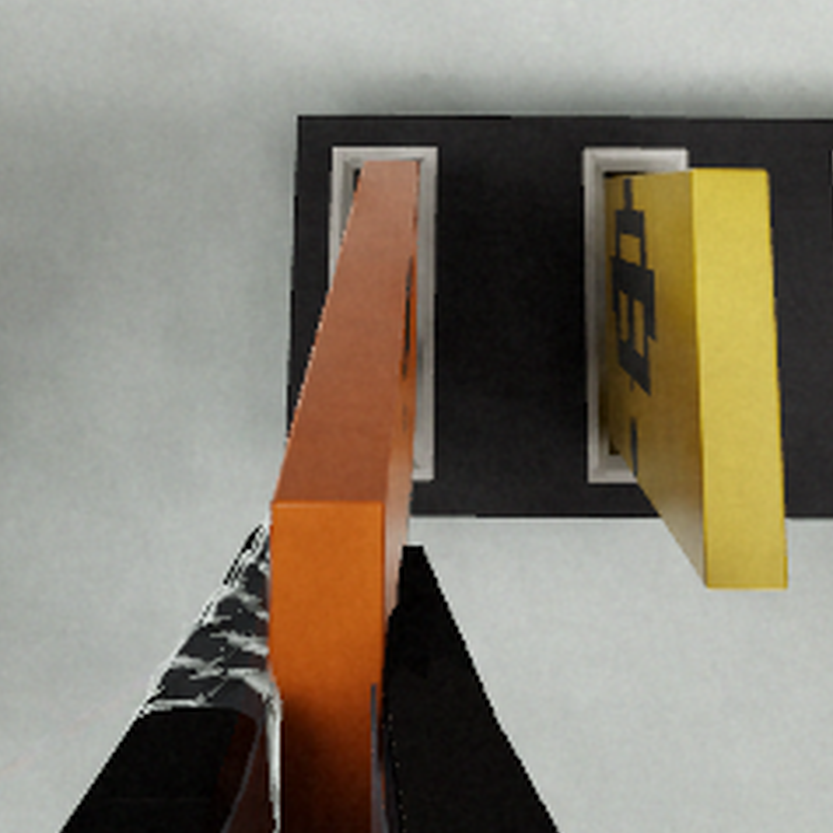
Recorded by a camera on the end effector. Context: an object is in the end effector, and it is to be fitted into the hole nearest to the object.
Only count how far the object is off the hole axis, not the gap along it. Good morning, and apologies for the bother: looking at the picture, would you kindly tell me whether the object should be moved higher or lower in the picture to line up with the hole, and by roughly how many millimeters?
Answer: Lower, by 2.2 mm
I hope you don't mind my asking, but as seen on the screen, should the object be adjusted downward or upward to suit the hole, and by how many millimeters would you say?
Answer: Downward, 2.2 mm
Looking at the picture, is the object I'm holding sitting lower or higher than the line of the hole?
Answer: higher
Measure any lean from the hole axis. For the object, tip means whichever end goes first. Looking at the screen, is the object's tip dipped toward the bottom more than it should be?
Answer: No
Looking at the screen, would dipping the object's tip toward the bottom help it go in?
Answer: Yes
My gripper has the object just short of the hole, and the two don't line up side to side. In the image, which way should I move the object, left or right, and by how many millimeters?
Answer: Left, 1.5 mm
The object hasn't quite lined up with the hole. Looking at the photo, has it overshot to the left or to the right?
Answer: It has overshot to the right.
